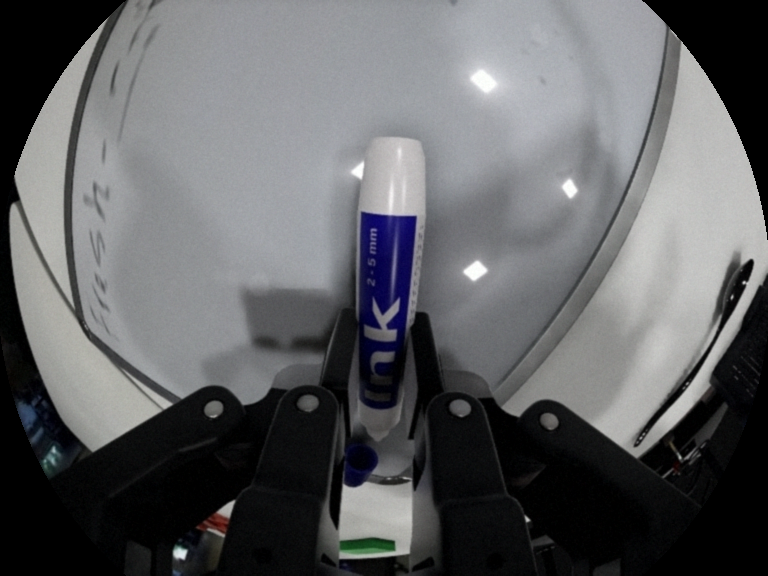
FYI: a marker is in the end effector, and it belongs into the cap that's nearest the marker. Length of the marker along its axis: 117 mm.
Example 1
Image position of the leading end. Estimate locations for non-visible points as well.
(377, 437)
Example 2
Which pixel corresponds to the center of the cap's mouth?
(360, 458)
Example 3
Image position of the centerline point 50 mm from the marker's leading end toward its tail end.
(383, 357)
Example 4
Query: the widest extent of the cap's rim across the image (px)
29 px
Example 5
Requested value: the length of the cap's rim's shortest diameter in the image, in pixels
24 px
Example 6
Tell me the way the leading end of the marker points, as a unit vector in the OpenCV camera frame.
[-0.05, 0.91, 0.42]
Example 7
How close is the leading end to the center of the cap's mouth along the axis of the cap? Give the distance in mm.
21.4 mm
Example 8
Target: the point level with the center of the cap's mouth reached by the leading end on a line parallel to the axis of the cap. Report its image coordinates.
(367, 458)
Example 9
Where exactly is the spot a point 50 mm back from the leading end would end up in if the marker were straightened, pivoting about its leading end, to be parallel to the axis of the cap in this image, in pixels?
(412, 360)
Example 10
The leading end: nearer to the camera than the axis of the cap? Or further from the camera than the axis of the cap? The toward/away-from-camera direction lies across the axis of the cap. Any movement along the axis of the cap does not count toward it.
further
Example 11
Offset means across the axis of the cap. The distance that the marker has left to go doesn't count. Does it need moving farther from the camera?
No.
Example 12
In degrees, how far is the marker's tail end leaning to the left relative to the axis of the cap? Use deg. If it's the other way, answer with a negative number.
+11
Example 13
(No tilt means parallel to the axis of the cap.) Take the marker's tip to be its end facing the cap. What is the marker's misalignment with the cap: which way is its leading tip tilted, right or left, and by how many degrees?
Right, 11 degrees
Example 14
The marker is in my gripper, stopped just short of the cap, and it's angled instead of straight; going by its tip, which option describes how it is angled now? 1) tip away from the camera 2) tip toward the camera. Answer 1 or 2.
1
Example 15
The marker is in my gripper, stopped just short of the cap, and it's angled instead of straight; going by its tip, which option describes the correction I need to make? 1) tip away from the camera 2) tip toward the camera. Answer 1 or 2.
2
